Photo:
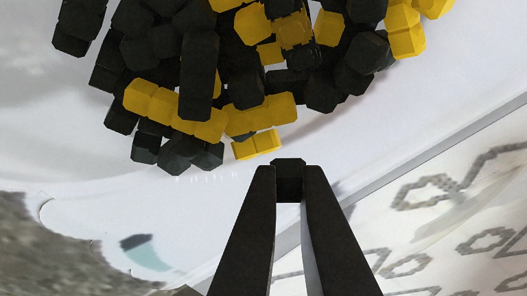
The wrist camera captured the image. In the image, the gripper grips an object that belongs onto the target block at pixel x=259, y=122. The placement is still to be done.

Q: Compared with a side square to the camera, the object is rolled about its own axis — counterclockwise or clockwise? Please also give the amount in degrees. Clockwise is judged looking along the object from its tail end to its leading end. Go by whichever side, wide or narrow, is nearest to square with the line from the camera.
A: 3° clockwise
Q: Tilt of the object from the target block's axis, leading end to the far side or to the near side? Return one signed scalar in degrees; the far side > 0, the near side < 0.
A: 0
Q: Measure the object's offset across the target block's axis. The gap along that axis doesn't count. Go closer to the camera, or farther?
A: Farther.
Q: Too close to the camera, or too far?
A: Too close.
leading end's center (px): (287, 170)
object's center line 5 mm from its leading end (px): (288, 186)
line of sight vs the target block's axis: 38°
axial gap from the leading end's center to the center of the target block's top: 22.1 mm
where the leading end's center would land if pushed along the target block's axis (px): (282, 114)
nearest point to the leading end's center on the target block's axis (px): (260, 178)
